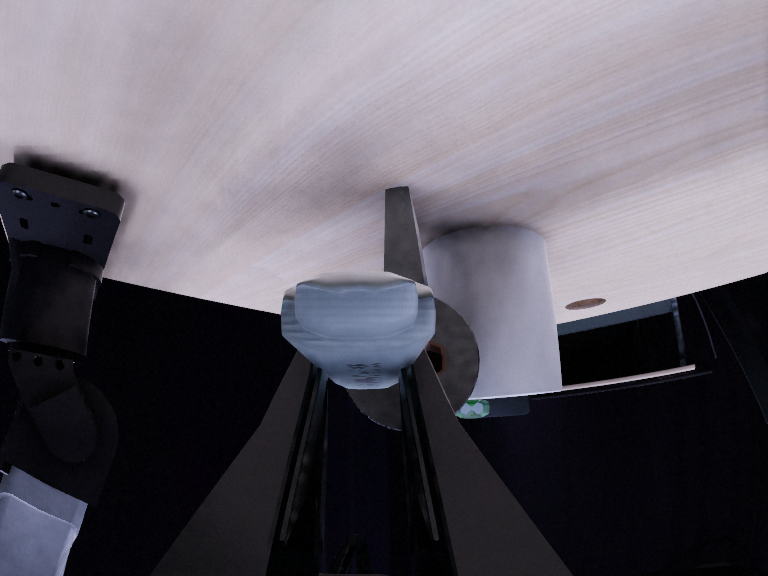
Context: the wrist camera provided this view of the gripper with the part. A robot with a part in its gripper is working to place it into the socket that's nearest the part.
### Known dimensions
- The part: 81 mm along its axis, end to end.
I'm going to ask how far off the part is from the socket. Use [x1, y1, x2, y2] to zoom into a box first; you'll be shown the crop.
[150, 180, 510, 540]
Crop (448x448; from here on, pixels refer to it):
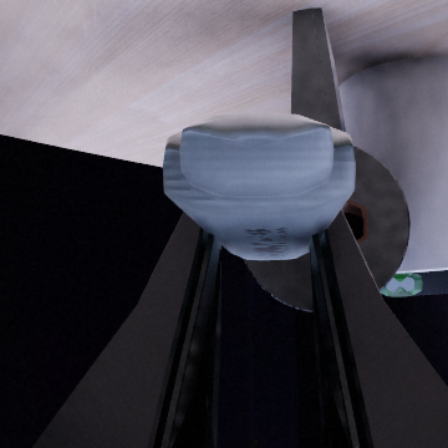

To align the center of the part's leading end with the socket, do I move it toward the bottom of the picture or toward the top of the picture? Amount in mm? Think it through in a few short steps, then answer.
Leading end at (269, 237), socket at (321, 225)
Gap along the axis ≈ 20.1 mm
Pushed straight in, it lands at (284, 242)
Its miss has a component of 16.9 px toward the bottom of the picture
Scale that way ≈ 3.1 px/mm
Offset = 16.9 / 3.1 = 5.5 mm
Answer: 5.5 mm up

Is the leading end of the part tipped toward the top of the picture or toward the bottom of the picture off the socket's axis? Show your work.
Leading end at (269, 237)
50 mm back along its center line: (264, 201)
If it were straight, that would be at (208, 212)
The difference has a component of 11.4 px toward the top of the picture
At about 5.46 px/mm, that's 11.4 / 5.46 = 2.1 mm
Its rear end leans asin(2.1 / 50) = 2° that way, so its leading end points toward the bottom of the picture
Answer: down

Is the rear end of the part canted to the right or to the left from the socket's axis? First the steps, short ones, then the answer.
Leading end at (269, 237)
50 mm back along its center line: (264, 201)
If it were straight, that would be at (208, 212)
The difference has a component of 54.1 px to the right
At about 5.29 px/mm, that's 54.1 / 5.29 = 10.2 mm
Its rear end leans asin(10.2 / 50) = 12° that way, so its leading end points to the left
Answer: right

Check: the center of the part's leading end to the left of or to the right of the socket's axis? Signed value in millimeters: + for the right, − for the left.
-12.3
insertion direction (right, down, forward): [0.18, 0.29, 0.94]
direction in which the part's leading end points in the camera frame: [-0.02, 0.34, 0.94]
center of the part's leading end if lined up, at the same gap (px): (313, 217)
